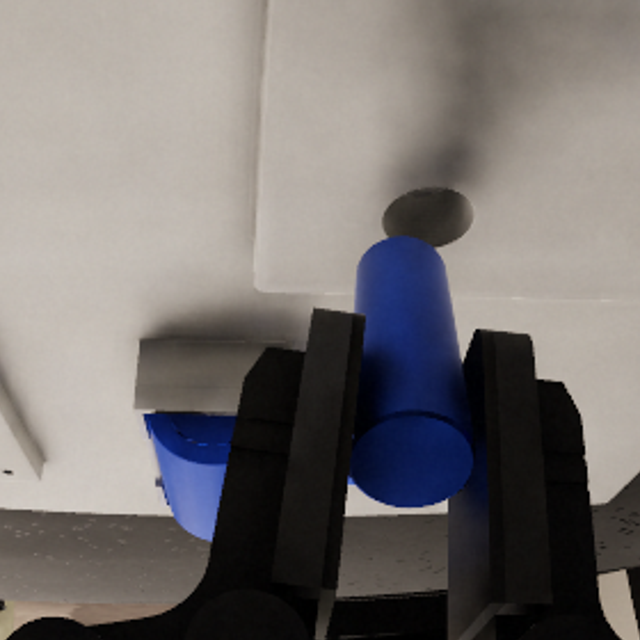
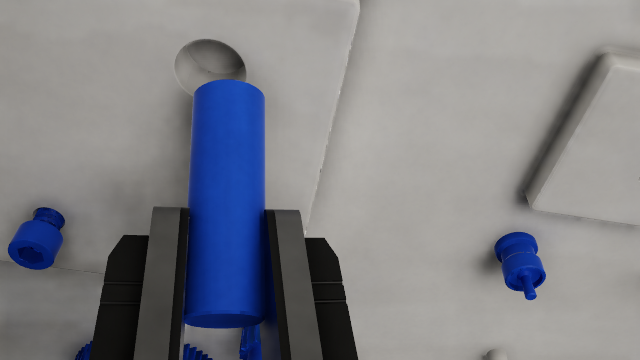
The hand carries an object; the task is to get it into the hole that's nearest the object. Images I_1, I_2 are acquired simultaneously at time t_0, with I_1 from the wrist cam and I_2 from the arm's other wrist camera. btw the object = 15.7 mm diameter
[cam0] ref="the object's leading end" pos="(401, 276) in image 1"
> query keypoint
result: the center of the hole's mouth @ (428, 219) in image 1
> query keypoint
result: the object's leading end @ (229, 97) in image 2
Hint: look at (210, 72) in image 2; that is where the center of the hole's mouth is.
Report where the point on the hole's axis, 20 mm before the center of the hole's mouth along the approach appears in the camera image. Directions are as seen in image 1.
(442, 309)
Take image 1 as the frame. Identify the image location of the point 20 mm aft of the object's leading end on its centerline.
(404, 337)
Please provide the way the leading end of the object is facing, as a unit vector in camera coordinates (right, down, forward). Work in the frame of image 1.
[-0.02, -0.49, 0.87]
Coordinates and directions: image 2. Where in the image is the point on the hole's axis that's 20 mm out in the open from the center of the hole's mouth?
(195, 120)
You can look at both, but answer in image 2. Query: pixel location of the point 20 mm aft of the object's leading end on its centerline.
(227, 180)
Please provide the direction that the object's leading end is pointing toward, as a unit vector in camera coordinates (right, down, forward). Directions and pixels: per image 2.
[-0.04, -0.91, 0.41]
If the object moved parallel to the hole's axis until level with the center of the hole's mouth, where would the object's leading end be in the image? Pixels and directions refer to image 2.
(236, 70)
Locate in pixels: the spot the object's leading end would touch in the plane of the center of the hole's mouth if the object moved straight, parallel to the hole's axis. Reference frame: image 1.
(395, 224)
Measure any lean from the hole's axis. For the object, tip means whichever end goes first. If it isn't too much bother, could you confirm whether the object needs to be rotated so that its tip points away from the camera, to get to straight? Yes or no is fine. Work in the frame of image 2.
Yes
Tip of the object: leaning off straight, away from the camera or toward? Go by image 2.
Toward
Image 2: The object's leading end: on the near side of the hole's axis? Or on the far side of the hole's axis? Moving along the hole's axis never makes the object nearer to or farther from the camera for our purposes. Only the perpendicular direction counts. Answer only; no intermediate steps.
Near side
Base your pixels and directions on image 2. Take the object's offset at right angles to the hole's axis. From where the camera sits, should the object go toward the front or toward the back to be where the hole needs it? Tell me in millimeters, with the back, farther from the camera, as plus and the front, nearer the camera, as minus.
+2.5 mm
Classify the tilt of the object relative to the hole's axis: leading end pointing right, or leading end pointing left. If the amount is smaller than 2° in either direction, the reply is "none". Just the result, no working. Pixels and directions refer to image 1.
none
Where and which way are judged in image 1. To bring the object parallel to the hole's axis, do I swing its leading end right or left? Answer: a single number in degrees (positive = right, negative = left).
-1
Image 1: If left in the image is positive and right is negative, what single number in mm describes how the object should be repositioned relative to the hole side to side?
-6.2 mm
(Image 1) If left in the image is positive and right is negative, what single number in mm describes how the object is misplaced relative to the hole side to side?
+6.2 mm
